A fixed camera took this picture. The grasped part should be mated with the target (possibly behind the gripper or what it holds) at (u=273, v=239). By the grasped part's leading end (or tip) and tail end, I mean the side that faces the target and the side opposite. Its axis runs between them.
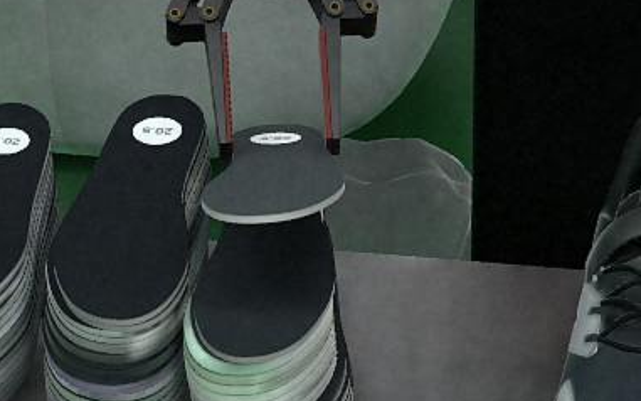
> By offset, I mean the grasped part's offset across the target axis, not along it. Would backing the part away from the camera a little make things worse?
Yes
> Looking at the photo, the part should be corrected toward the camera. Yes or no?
Yes
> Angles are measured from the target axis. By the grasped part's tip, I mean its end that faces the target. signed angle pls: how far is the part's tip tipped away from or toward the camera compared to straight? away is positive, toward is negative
-19°
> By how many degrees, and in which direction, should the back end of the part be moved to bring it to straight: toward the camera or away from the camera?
19°, toward the camera
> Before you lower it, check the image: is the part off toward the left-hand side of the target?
No
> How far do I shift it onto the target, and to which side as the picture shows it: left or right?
5.9 mm to the left
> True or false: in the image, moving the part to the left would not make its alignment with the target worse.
True
